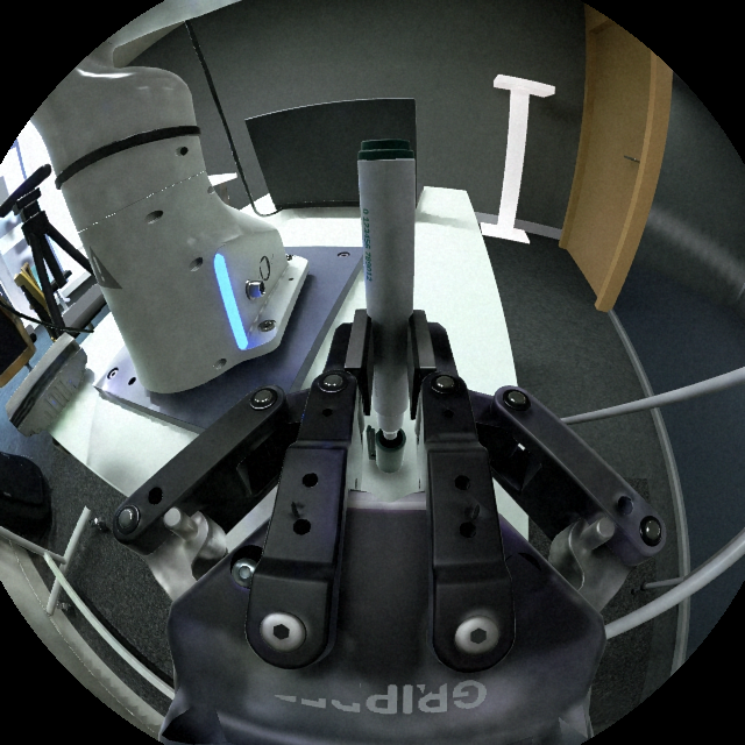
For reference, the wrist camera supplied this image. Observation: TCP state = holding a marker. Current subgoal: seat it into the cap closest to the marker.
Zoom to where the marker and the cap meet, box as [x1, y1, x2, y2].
[340, 390, 460, 510]
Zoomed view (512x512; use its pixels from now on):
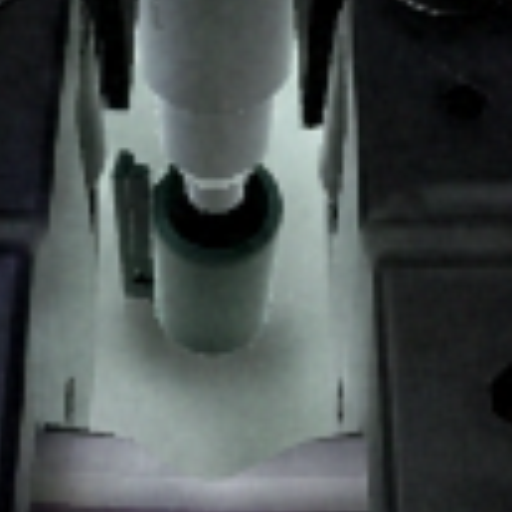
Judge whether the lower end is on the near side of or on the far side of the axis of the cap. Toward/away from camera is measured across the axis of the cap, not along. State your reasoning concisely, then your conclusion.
Lower end at (215, 208), cap at (216, 203)
Gap along the axis ≈ 2.0 mm
Pushed straight in, it lands at (215, 216)
Its miss has a component of 13.1 px to the near side
Scale that way ≈ 6.57 px/mm
Offset = 13.1 / 6.57 = 2.0 mm
Final answer: near side
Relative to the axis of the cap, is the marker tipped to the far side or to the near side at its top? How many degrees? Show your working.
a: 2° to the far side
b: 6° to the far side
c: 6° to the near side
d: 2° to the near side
If it were straight, the marker would be seen about 29° from end-on
It's seen about 35° from end-on
Its top leans 35 - 29 = 6° to the far side, so its lower end points to the near side
Final answer: b
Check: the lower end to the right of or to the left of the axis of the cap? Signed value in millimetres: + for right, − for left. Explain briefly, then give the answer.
Lower end at (215, 208), cap at (216, 203)
Gap along the axis ≈ 2.0 mm
Pushed straight in, it lands at (215, 216)
Its miss has a component of 1.5 px left
Scale that way ≈ 7.6 px/mm
Offset = 1.5 / 7.6 = 0.2 mm
Final answer: -0.2
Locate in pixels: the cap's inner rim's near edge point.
(216, 249)
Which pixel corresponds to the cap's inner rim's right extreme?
(269, 203)
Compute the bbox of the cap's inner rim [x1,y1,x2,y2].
[163, 158, 269, 249]
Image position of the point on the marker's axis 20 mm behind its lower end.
(215, 111)
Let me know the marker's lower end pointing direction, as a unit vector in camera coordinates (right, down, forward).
[0.04, 0.74, 0.67]
